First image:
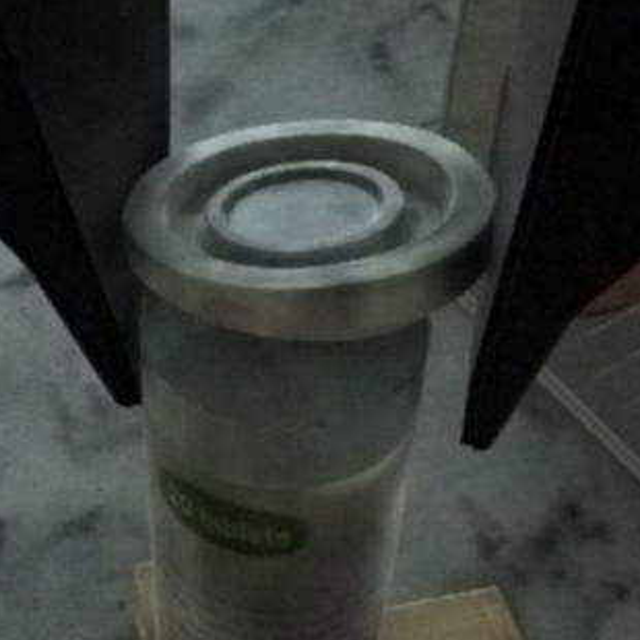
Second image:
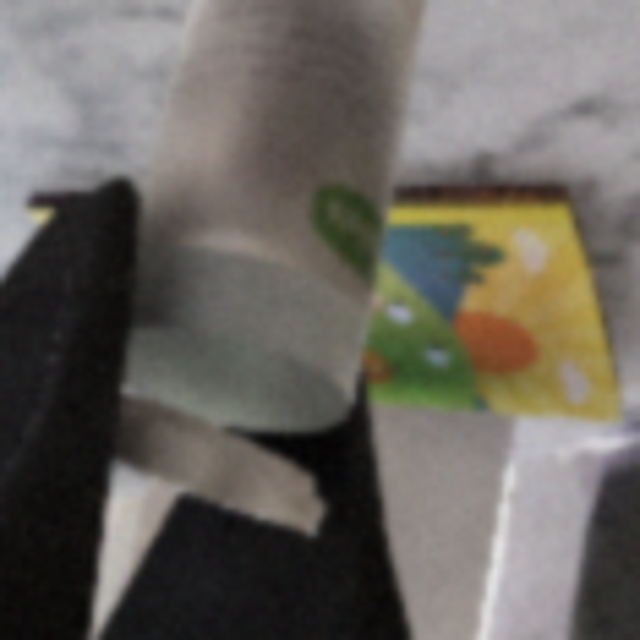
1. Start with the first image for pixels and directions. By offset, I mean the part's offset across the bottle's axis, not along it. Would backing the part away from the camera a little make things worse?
Yes
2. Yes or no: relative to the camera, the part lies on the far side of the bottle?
Yes
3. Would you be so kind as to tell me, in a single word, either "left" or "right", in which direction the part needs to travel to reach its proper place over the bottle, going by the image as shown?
left
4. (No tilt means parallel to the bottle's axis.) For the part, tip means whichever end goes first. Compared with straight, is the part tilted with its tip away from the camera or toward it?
It's tilted with its tip toward the camera.
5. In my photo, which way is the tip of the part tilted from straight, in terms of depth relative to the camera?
Toward the camera
